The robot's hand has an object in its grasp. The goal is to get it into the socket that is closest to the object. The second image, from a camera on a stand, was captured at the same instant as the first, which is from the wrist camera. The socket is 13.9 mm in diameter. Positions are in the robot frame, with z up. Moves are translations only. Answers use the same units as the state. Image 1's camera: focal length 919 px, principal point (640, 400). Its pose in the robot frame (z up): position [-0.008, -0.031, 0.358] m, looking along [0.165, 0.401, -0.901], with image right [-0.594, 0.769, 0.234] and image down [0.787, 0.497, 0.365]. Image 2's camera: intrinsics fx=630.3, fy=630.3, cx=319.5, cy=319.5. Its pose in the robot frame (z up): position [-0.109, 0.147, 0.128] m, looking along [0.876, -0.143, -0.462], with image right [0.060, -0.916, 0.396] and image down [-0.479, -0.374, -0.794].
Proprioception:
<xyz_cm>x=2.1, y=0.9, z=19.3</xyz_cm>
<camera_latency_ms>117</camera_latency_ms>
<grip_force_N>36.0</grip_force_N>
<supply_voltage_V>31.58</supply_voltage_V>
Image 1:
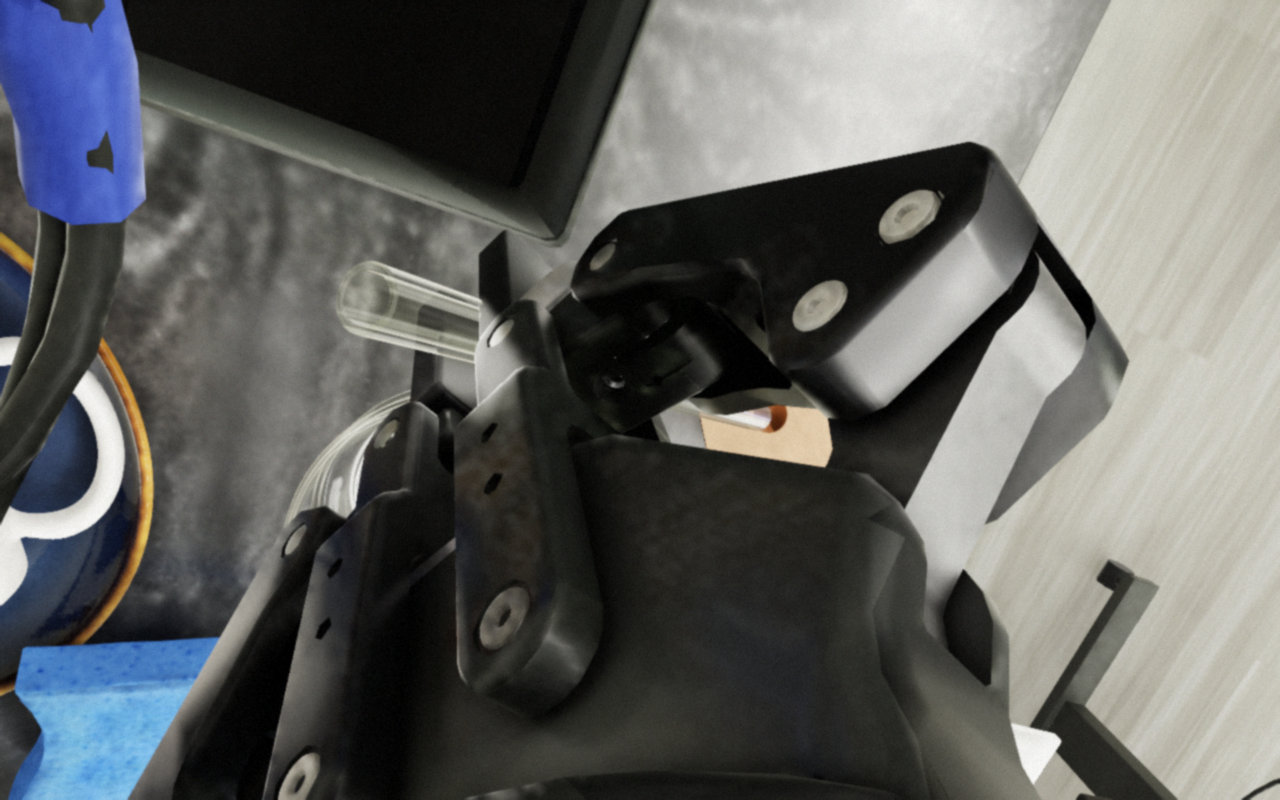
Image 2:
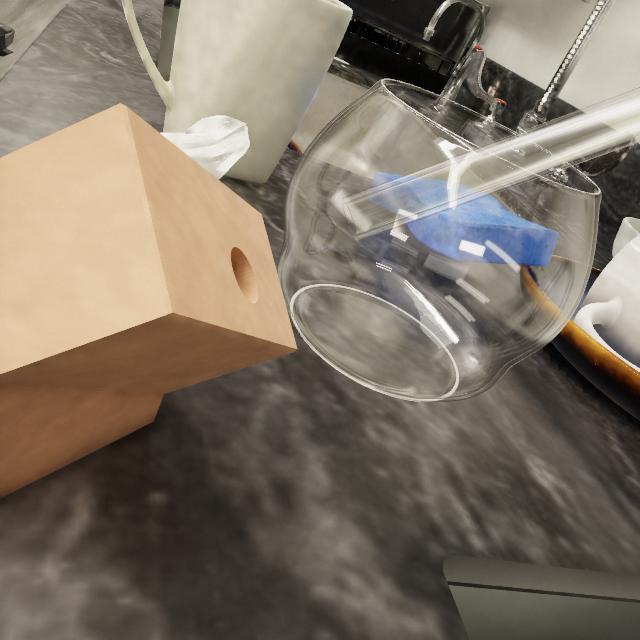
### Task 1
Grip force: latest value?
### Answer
36.0 N

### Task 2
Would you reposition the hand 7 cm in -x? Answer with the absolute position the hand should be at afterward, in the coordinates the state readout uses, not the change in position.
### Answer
x=-4.9, y=0.9, z=19.3
